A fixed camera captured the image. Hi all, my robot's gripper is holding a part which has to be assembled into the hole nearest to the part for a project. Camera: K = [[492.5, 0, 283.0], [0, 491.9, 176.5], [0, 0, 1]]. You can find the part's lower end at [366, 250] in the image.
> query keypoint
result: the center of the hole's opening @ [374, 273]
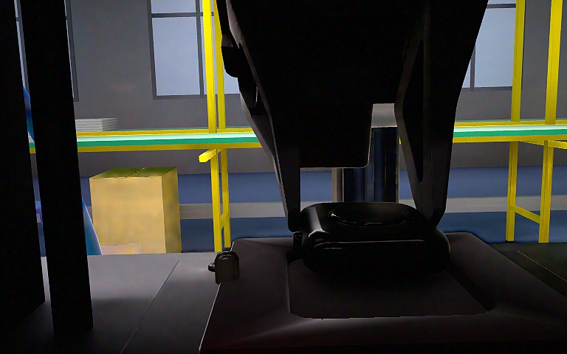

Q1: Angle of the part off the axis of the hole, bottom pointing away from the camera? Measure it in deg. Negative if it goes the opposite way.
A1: 1.5
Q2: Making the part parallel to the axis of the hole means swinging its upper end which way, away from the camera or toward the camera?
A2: away
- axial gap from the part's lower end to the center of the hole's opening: 1.2 mm
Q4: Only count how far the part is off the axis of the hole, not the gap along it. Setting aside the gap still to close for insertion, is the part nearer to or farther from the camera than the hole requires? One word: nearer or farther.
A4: farther
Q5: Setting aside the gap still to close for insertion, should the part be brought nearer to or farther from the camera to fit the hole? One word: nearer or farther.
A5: nearer
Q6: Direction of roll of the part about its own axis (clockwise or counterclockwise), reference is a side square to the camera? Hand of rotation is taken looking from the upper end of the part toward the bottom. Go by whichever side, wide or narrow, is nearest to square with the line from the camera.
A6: counterclockwise
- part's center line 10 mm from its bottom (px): [366, 217]
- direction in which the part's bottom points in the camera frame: [0.01, 0.98, 0.18]
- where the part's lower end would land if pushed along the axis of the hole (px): [366, 254]
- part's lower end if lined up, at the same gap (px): [374, 269]
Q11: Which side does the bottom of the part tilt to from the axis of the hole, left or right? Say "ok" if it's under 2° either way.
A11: ok
